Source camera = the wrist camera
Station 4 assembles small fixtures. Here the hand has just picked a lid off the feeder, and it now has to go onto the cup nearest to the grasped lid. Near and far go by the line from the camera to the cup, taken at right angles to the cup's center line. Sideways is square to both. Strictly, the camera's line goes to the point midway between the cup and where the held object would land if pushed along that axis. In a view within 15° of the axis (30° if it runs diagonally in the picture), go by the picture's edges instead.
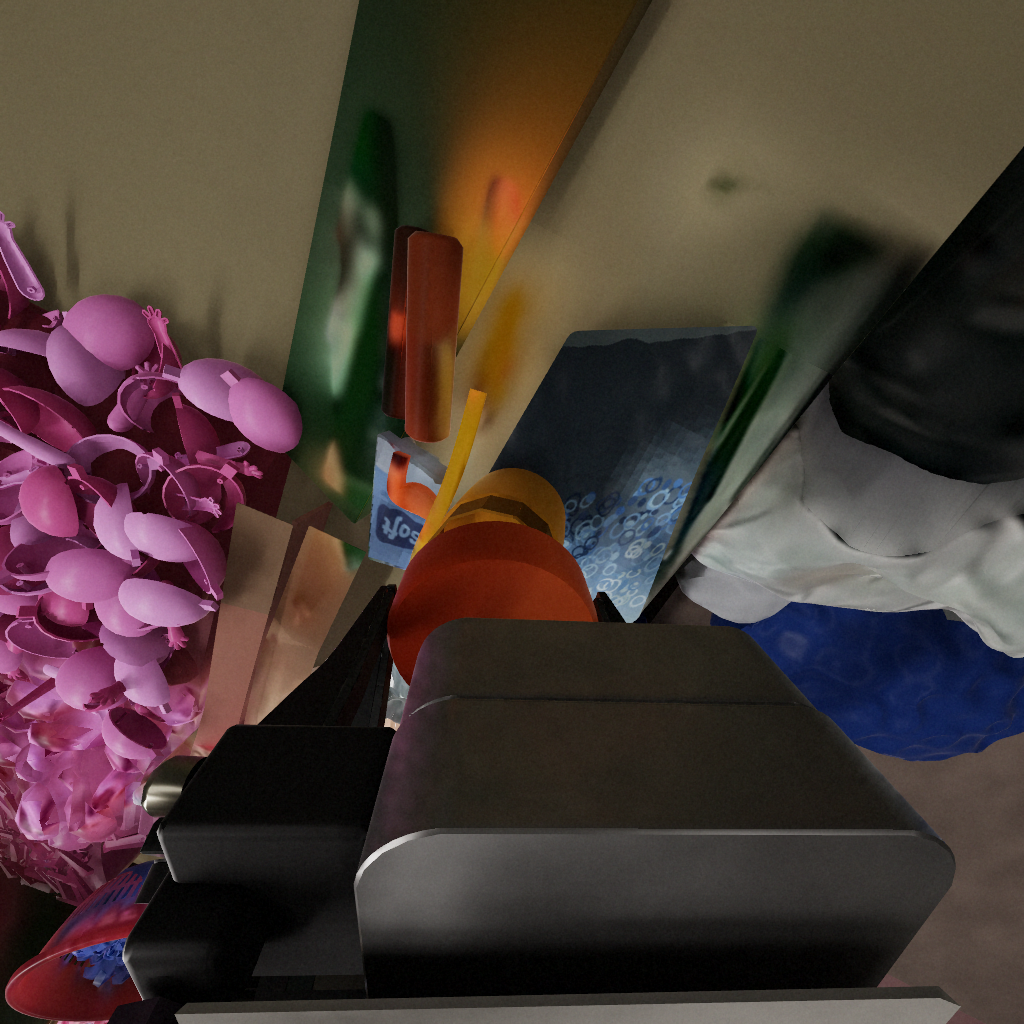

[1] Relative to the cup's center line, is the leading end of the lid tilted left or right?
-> Left
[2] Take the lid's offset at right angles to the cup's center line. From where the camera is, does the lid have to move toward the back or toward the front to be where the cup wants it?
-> back
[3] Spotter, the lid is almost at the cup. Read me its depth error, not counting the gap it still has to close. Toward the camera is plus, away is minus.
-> +10.8 mm
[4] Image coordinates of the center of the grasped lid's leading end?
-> [494, 603]
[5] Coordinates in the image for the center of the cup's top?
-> [488, 572]
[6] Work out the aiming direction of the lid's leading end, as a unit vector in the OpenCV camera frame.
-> [-0.03, -0.41, 0.91]
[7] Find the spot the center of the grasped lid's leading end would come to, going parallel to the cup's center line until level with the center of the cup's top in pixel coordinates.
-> [511, 559]
